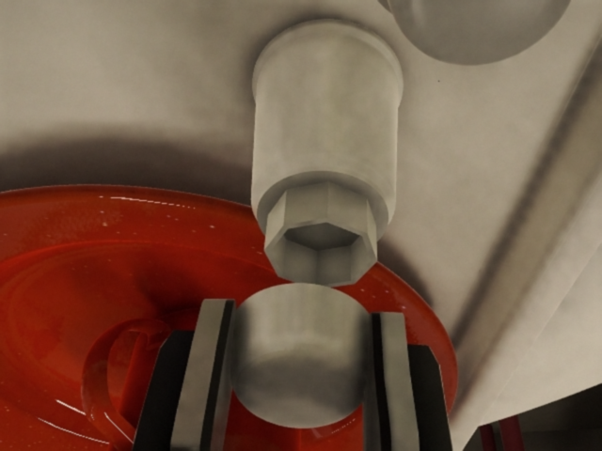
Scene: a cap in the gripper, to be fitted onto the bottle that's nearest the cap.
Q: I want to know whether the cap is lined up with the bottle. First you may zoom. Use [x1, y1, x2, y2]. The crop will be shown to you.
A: [150, 150, 430, 430]
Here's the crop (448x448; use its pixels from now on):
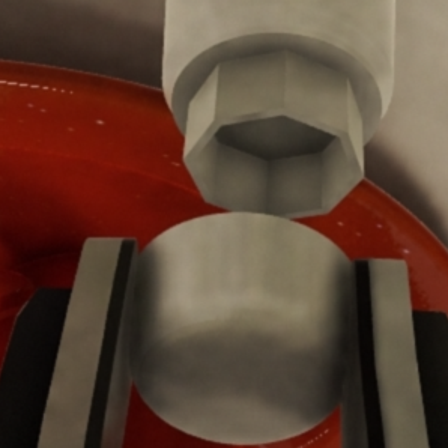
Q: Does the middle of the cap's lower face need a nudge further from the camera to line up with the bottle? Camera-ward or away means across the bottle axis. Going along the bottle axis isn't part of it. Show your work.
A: Leading end at x=244, y=295, bottle at x=273, y=169
Gap along the axis ≈ 17.8 mm
Pushed straight on, it lands at x=250, y=194
Its miss has a component of 26.7 px further from the camera
Scale that way ≈ 4.24 px/mm
Offset = 26.7 / 4.24 = 6.3 mm
Final answer: No
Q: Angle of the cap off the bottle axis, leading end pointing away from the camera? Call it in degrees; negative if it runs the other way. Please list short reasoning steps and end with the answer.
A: Leading end at x=244, y=295
10 mm back along its center line: x=241, y=353
If it were straight, that would be at x=240, y=359
The difference has a component of 5.7 px nearer to the camera
At about 3.81 px/mm, that's 5.7 / 3.81 = 1.5 mm
Its back end leans asin(1.5 / 10) = 9° that way, so its leading end points further from the camera
Final answer: +9
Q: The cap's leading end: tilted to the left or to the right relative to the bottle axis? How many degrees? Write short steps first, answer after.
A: Leading end at x=244, y=295
10 mm back along its center line: x=241, y=353
If it were straight, that would be at x=240, y=359
The difference has a component of 0.3 px to the right
At about 7.57 px/mm, that's 0.3 / 7.57 = 0.0 mm
Its back end leans asin(0.0 / 10) = 0° that way
Final answer: 0°
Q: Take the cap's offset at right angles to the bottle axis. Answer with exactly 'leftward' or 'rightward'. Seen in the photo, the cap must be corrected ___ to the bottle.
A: rightward
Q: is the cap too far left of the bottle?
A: yes
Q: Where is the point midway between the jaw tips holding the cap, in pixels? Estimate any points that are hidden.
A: x=244, y=286
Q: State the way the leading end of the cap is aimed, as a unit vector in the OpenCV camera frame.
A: [0.04, -0.63, 0.77]
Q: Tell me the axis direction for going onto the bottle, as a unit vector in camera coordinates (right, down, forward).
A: [0.05, -0.74, 0.67]
